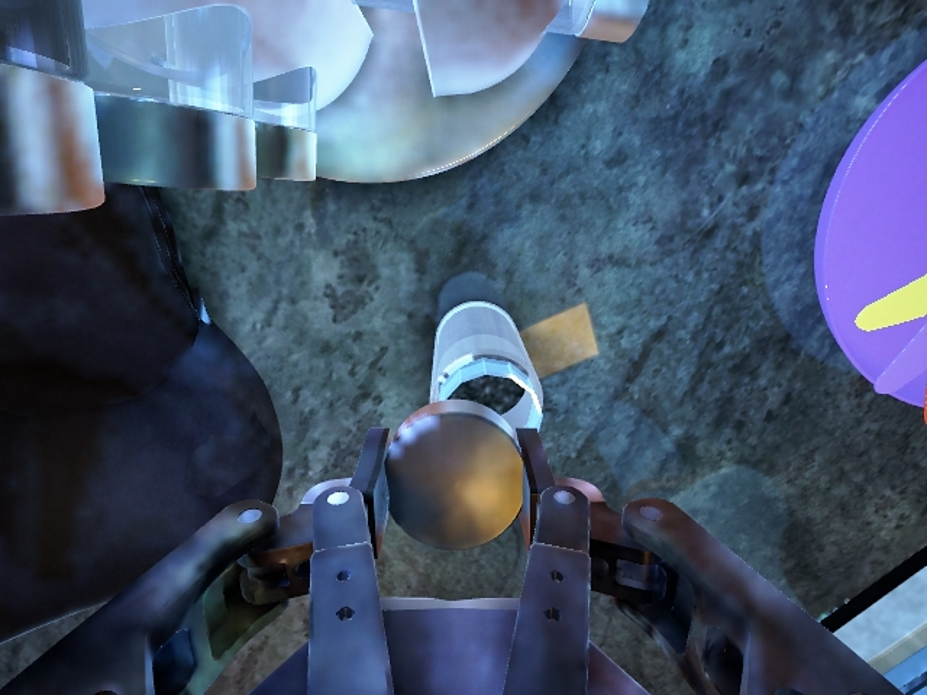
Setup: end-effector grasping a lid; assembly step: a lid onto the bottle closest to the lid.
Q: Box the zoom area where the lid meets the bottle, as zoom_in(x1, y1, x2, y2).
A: zoom_in(320, 270, 630, 580)
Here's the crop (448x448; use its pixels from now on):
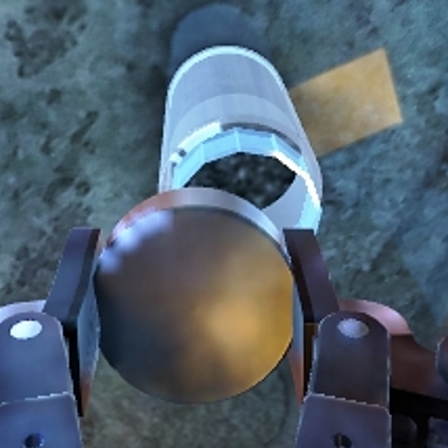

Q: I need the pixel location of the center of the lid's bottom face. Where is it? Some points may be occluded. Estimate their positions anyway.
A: (195, 279)

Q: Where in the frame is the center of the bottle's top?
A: (244, 217)

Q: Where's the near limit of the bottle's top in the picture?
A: (239, 146)

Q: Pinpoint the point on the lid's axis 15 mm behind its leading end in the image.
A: (194, 307)

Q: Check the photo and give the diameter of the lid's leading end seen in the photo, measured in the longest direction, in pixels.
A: 193 px

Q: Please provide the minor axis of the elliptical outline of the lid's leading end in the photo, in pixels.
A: 182 px

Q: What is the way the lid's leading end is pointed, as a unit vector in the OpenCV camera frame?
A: [-0.01, -0.15, 0.99]

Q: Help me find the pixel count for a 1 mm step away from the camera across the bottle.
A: 3.7

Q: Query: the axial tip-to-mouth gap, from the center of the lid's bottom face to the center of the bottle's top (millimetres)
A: 15.8 mm

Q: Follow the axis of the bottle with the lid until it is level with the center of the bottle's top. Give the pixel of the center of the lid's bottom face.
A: (194, 244)

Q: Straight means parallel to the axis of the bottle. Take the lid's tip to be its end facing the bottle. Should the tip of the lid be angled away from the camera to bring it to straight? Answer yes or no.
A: no

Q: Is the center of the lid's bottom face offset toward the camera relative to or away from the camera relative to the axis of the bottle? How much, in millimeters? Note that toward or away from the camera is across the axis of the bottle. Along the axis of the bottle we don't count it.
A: away, 6.1 mm

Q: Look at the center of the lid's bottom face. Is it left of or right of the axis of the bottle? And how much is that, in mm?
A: left, 12.5 mm

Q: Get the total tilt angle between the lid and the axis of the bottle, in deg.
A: 11 degrees
